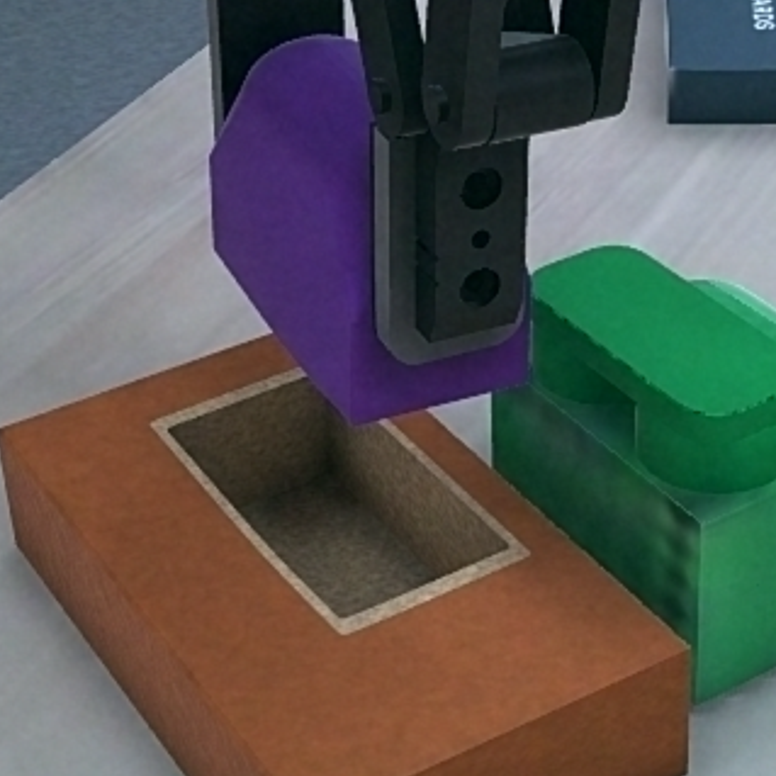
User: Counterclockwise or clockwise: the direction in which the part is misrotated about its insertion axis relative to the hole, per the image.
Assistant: clockwise
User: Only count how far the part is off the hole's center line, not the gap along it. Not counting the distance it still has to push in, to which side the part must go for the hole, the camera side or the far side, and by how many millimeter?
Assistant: To the camera side, 3.1 mm.
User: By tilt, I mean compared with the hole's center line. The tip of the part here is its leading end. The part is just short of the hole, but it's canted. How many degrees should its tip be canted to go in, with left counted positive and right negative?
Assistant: -4°
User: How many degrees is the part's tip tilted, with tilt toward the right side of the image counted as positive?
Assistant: -4°
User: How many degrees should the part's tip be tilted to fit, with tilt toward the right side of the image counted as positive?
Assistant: 4°
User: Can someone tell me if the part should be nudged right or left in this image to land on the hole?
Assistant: It should be nudged left.
